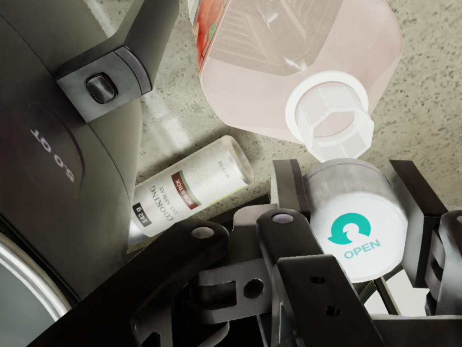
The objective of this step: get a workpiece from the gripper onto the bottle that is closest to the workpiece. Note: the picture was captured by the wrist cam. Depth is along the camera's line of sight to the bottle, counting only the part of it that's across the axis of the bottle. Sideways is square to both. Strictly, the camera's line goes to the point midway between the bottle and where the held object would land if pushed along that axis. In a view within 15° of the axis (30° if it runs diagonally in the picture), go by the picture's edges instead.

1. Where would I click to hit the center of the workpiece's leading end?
(341, 204)
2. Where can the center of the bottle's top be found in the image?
(340, 137)
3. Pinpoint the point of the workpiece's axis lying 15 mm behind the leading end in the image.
(350, 229)
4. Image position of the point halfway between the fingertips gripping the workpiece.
(338, 189)
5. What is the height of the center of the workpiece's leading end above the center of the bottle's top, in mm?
34
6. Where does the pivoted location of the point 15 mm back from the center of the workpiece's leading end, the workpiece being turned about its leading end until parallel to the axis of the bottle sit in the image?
(356, 235)
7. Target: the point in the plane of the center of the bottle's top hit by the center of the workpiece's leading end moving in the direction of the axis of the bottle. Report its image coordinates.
(315, 147)
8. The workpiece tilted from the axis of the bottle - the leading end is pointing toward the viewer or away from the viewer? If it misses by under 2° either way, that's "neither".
Away
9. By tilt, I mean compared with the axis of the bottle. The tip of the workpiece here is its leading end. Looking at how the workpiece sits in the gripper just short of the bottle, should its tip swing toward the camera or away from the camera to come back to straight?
Its tip should swing 11.9° toward the camera.
